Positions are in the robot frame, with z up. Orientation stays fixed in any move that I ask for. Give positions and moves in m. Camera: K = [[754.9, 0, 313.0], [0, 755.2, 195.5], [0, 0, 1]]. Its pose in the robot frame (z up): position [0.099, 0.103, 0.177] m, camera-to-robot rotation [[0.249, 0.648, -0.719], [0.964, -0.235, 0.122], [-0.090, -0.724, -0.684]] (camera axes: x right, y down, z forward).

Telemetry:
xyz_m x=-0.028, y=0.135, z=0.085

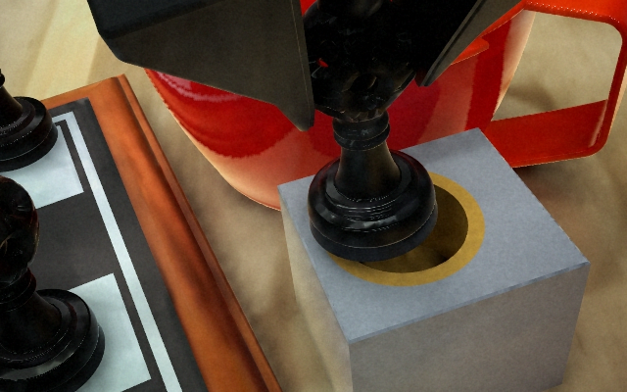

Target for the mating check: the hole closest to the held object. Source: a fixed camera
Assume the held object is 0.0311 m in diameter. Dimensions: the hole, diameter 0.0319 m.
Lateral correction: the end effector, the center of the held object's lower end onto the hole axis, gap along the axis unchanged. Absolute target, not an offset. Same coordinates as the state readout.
x=-0.025, y=0.141, z=0.085
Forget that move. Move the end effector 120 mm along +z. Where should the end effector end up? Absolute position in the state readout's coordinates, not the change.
x=-0.028, y=0.135, z=0.205
